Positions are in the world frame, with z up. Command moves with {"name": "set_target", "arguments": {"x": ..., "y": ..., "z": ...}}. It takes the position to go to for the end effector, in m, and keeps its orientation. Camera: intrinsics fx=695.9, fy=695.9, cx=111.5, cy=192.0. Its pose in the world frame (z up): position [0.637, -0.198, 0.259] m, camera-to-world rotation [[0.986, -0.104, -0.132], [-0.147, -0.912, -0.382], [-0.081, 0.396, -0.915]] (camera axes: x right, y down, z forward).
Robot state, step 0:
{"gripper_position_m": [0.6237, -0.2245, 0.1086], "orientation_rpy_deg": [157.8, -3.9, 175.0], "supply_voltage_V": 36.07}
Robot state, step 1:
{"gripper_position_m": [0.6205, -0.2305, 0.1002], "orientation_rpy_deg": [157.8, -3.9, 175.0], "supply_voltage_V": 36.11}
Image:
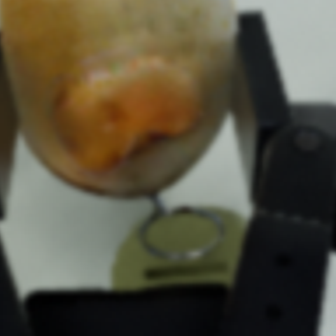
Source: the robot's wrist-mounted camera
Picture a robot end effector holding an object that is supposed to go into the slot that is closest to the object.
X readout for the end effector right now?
0.6205 m
